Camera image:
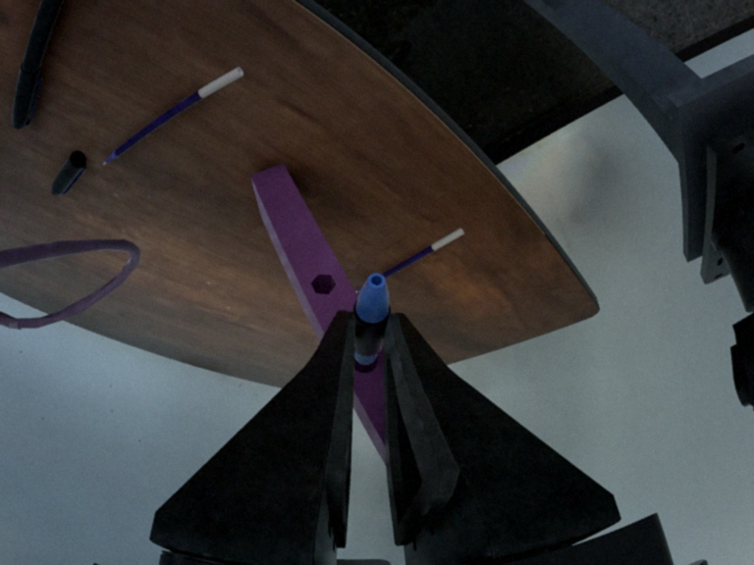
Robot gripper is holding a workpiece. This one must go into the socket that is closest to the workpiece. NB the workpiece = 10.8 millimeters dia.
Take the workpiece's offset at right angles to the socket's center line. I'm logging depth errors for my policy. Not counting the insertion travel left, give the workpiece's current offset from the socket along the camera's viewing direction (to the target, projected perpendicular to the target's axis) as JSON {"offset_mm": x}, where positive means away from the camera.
{"offset_mm": -2.0}
